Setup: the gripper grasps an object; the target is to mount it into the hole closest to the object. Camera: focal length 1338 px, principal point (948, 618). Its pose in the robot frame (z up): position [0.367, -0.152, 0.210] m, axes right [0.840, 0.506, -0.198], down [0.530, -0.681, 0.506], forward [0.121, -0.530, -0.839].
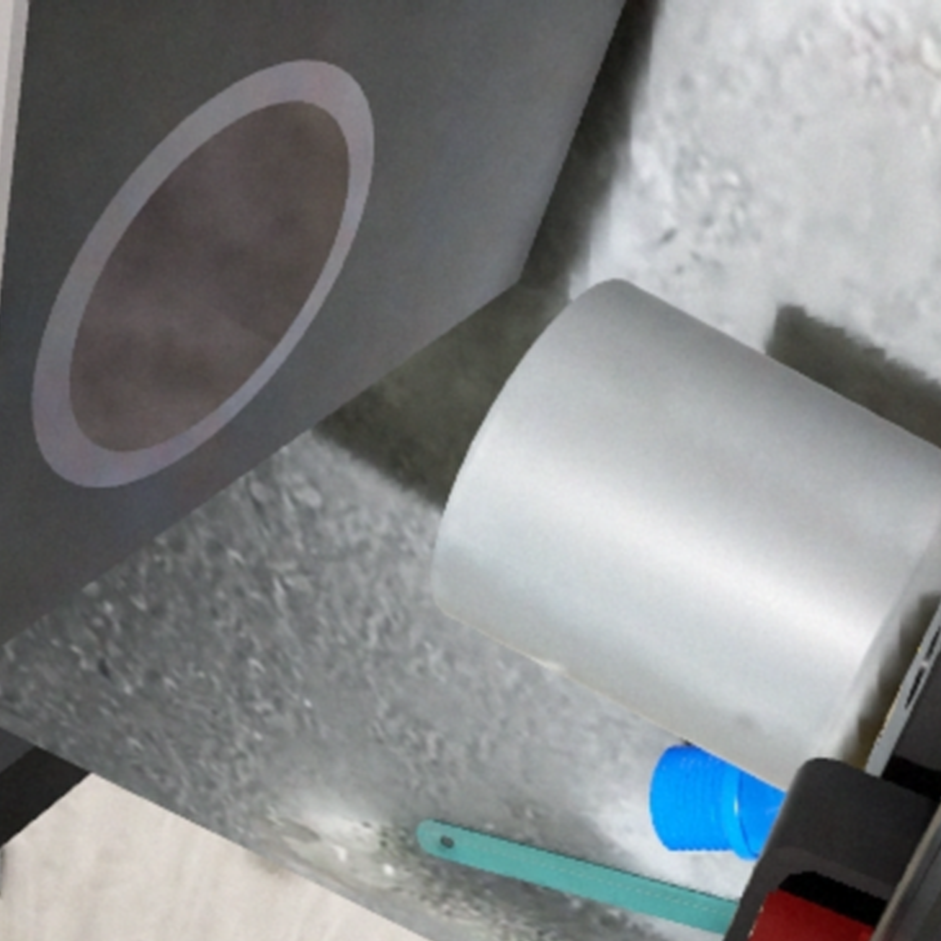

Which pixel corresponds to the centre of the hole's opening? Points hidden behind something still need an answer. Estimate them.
(222, 282)
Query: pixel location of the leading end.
(539, 447)
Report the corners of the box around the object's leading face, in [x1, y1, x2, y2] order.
[428, 275, 635, 614]
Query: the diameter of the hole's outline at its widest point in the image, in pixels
407 px
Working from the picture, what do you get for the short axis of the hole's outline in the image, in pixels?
190 px
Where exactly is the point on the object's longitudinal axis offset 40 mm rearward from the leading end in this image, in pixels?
(862, 619)
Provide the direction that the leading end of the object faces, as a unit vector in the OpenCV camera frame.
[-0.88, -0.47, -0.04]
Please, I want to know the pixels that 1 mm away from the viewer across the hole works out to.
4.5
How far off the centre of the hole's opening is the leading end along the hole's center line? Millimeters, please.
36 mm
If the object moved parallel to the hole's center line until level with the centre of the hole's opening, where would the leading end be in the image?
(244, 264)
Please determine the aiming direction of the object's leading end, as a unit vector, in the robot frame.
[-0.99, -0.11, -0.03]
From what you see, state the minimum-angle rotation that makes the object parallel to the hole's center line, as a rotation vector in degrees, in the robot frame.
[0, 2, -6]
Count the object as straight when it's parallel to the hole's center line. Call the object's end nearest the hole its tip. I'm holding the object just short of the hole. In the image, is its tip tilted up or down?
Down
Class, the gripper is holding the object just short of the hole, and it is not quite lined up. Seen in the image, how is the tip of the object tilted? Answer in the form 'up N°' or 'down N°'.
down 4°
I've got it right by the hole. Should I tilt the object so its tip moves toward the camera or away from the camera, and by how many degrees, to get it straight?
Tip toward the camera, 5°
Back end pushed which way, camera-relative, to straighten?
Away from the camera.
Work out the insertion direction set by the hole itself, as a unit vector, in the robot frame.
[-1.00, 0.00, 0.00]
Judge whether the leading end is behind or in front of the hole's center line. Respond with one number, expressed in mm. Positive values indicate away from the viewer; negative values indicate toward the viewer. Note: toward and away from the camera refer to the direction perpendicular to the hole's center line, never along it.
2
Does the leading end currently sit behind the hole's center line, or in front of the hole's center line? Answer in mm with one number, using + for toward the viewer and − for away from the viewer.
-2
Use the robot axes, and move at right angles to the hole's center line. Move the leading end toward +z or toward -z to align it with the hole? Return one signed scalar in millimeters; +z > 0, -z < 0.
3
